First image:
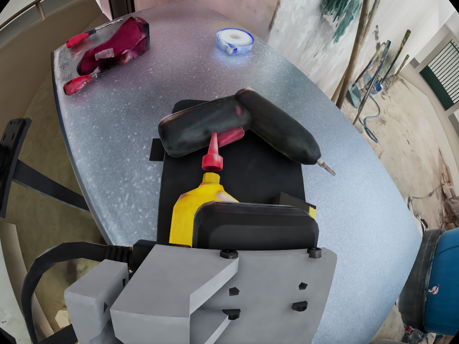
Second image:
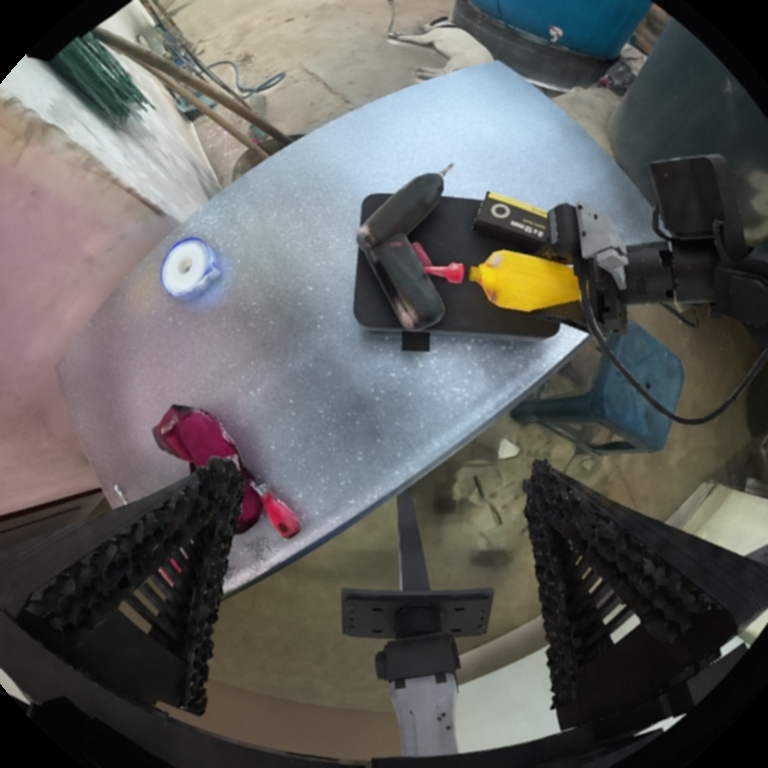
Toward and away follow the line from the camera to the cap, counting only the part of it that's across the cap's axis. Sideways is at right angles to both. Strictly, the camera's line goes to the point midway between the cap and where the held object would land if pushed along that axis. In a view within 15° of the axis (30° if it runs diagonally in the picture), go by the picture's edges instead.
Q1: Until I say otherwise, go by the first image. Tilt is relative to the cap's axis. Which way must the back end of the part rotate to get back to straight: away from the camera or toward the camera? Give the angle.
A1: Away from the camera, 7°
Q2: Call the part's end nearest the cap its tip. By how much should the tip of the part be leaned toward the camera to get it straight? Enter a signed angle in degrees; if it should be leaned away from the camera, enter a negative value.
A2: 7°
